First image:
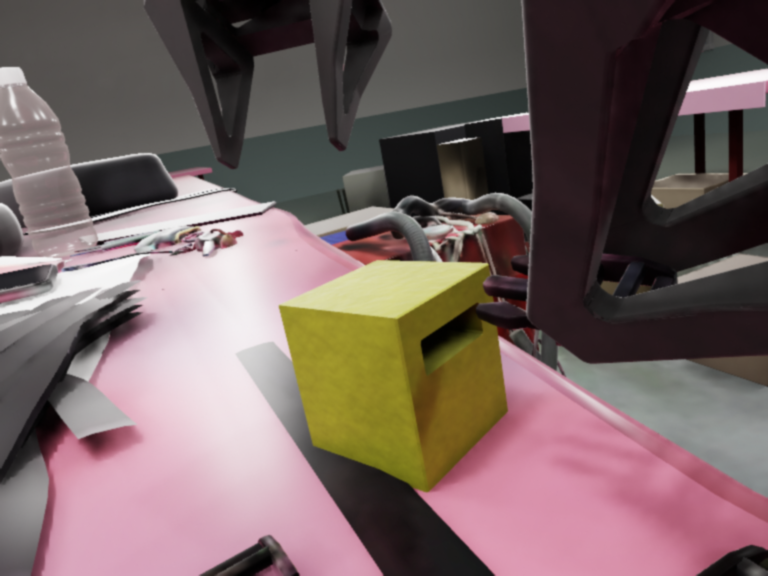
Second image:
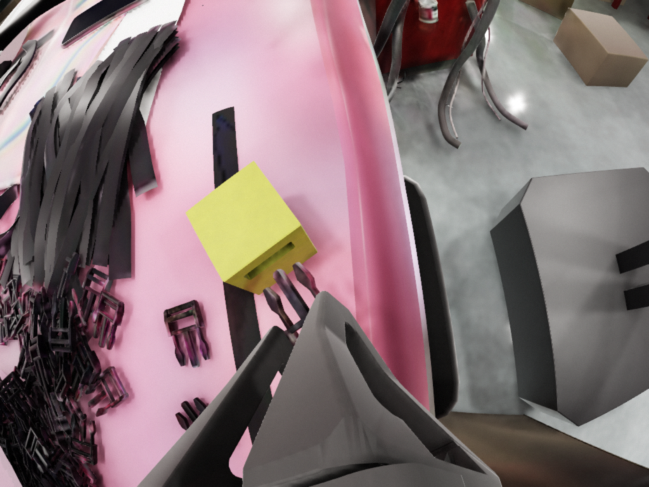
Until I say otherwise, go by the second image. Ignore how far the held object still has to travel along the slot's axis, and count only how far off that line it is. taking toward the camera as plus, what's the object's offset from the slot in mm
+13.1 mm

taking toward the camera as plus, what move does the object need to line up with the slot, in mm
-13.1 mm

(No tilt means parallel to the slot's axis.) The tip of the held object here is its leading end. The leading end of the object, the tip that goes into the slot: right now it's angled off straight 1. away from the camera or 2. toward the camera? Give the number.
2

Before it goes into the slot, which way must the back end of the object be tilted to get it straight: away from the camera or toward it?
The back end must be tilted 4° toward the camera.
